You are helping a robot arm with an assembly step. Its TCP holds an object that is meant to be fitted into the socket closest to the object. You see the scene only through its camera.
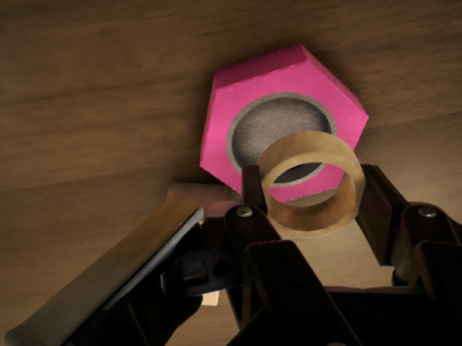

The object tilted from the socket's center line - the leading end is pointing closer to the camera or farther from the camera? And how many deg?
closer, 0.4°
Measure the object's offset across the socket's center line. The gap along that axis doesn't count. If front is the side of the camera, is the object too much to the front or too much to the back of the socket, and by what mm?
Too much to the back, 3.6 mm.
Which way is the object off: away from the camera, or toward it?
away
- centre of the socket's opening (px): [281, 143]
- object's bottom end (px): [304, 174]
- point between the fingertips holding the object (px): [305, 185]
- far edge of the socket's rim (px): [291, 181]
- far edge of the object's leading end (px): [313, 212]
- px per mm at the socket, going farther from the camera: 2.0
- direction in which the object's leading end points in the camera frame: [-0.01, -0.59, 0.81]
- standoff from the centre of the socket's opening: 21.0 mm
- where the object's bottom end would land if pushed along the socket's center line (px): [297, 146]
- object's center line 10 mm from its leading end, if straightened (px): [309, 190]
